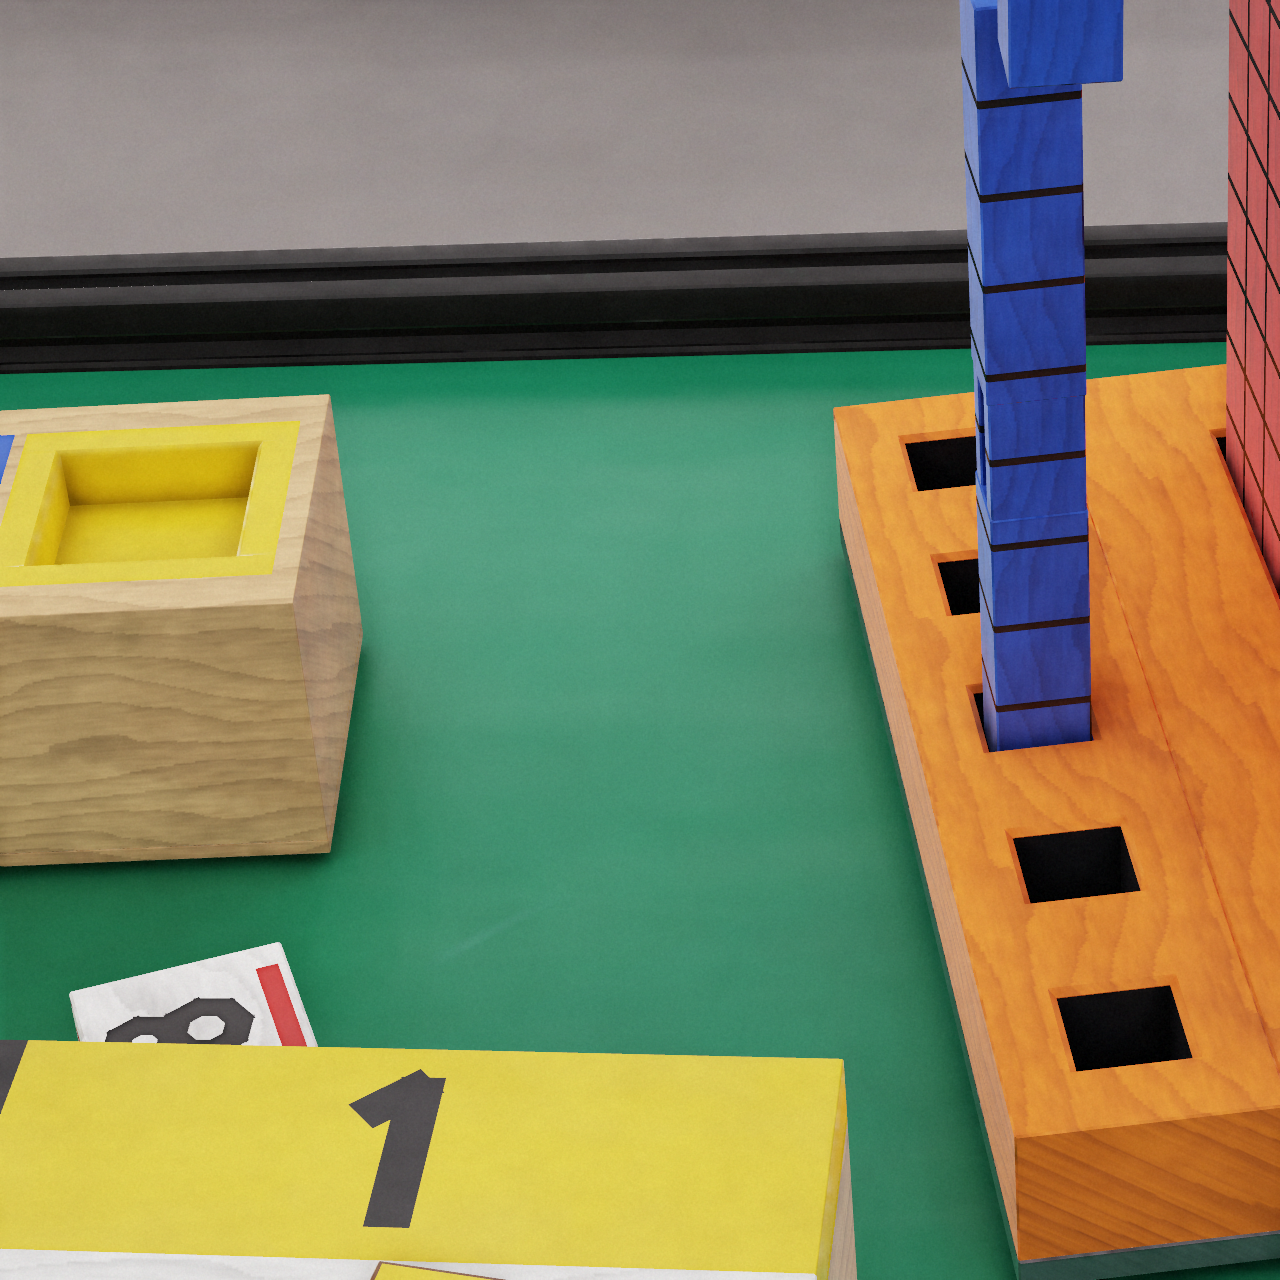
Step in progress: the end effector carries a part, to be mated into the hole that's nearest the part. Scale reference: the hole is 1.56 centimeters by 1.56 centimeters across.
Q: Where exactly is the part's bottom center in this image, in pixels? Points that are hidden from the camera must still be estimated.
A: (1059, 60)

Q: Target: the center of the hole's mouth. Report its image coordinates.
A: (1076, 859)

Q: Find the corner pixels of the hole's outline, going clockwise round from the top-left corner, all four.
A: (1008, 830), (1122, 817), (1145, 888), (1028, 901)

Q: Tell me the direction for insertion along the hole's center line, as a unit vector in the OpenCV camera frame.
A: [0.08, 0.82, 0.56]

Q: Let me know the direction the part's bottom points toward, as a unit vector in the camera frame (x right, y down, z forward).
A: [0.06, 0.83, 0.56]

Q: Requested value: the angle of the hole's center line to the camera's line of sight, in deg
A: 52°

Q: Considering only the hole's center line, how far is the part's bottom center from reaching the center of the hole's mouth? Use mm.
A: 122.8 mm

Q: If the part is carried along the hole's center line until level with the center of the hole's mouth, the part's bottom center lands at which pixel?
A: (1074, 847)

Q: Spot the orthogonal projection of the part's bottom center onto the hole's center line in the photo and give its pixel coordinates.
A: (1061, 71)

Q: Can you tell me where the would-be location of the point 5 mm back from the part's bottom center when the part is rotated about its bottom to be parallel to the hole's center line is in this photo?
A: (1058, 24)

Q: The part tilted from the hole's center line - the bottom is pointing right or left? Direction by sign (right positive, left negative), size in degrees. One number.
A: -1

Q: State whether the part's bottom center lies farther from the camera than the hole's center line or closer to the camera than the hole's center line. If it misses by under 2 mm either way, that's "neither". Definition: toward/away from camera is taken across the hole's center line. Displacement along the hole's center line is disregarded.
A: farther

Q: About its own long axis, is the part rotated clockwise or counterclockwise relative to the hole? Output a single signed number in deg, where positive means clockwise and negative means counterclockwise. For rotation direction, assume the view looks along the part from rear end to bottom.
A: +4

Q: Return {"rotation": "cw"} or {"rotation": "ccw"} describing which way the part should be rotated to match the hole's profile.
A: {"rotation": "ccw"}

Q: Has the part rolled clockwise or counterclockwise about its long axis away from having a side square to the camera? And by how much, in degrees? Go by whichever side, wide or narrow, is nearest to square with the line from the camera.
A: counterclockwise, 6°
